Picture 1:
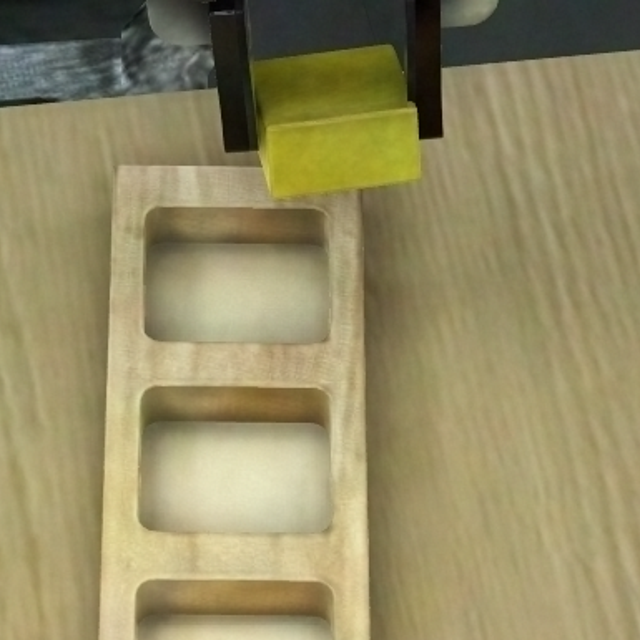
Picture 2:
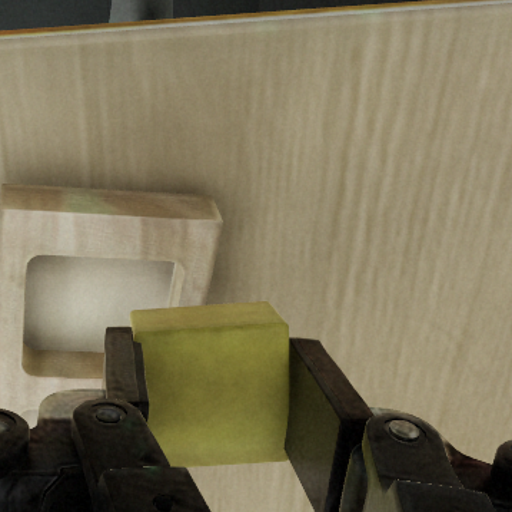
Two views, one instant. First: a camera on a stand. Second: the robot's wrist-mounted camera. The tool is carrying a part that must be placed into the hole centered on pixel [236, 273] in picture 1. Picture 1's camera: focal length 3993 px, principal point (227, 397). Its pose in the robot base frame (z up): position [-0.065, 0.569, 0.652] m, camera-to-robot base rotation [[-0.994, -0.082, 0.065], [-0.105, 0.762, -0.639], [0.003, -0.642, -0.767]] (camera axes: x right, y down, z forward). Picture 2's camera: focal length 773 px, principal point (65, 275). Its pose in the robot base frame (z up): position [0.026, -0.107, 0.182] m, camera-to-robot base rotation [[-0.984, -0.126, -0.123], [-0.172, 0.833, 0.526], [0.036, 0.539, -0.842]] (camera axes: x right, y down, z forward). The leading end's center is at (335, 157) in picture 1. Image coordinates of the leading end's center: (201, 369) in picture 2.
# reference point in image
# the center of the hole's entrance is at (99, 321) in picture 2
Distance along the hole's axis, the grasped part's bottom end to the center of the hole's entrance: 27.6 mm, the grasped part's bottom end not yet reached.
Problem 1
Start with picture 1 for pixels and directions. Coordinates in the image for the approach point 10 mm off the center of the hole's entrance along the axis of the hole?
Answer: (236, 241)

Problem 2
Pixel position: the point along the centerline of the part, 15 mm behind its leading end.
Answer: (331, 93)

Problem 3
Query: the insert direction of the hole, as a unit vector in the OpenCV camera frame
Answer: [0.00, 0.64, 0.77]

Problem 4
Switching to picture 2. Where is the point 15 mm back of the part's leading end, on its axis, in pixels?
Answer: (212, 395)

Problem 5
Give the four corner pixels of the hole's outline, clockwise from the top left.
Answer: (27, 254), (187, 262), (163, 382), (18, 376)

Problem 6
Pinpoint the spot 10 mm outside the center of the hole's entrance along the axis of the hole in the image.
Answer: (102, 345)

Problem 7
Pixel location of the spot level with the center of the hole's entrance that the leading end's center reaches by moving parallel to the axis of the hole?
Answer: (181, 300)

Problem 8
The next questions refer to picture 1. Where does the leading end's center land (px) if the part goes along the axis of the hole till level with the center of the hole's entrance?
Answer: (332, 246)

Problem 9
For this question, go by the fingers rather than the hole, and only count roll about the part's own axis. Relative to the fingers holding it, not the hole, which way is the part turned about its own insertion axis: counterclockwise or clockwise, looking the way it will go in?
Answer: Counterclockwise

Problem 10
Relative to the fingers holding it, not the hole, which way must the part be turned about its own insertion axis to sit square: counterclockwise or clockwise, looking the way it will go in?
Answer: Clockwise

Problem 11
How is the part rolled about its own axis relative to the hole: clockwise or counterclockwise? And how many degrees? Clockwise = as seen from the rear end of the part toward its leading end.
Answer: Counterclockwise, 9°

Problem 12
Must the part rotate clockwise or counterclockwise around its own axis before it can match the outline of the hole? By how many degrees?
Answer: Clockwise, 9°

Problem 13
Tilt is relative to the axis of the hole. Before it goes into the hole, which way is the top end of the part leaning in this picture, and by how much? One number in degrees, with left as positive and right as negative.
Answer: 5°

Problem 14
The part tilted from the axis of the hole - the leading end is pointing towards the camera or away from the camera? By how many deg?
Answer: Towards, 18°

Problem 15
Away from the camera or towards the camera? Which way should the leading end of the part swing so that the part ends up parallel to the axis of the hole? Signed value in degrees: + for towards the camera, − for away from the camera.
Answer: -18

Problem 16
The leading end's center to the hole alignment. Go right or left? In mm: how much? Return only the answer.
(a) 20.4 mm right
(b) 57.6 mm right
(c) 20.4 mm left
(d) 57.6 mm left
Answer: c

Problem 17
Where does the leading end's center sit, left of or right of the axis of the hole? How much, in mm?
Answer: Right, 20.4 mm

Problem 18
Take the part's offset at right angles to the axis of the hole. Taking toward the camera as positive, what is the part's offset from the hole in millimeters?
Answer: -8.3 mm

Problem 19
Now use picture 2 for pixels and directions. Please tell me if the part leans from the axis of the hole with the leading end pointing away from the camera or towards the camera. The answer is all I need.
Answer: Away
